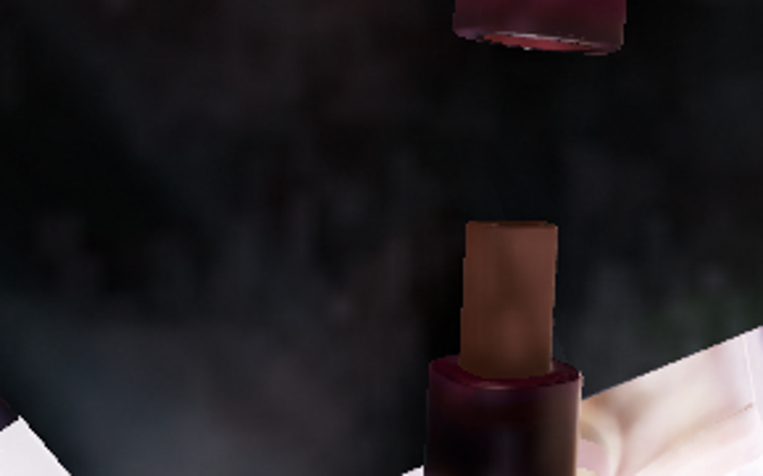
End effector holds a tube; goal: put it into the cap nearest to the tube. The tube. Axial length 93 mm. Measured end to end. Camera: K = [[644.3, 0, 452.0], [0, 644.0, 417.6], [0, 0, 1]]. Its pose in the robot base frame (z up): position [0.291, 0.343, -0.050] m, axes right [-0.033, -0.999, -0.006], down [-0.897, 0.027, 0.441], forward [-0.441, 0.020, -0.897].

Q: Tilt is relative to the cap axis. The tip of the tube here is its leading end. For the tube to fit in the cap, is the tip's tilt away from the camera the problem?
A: Yes

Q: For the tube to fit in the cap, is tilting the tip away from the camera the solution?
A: No

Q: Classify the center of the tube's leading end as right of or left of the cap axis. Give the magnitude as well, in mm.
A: Right, 0.1 mm

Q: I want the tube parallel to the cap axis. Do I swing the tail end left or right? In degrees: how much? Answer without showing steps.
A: Left, 5 degrees

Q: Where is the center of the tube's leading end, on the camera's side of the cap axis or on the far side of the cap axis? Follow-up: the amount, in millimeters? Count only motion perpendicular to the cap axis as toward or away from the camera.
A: Hard to tell from this view: somewhere between 11.0 mm to the camera's side and 2.0 mm to the far side. A closer look or another angle would help.

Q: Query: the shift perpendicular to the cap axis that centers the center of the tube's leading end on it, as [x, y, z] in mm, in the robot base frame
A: [0.0, 0.2, 0.2]

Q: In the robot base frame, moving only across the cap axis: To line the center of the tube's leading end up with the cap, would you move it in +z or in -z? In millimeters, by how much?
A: +z, 0.2 mm

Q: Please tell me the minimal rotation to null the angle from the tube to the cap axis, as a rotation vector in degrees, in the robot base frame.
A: [-1, -5, -5]

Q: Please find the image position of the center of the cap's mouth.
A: [535, 43]

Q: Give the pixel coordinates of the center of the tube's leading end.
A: [511, 222]

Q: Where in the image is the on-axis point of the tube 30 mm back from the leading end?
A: [501, 439]

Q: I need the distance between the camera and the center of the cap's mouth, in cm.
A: 8.5 cm

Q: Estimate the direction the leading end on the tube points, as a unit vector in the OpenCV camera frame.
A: [0.02, -0.93, -0.36]

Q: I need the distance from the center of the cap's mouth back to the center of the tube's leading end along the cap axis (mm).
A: 19.9 mm

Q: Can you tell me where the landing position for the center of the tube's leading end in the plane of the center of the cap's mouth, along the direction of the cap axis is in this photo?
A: [536, 43]
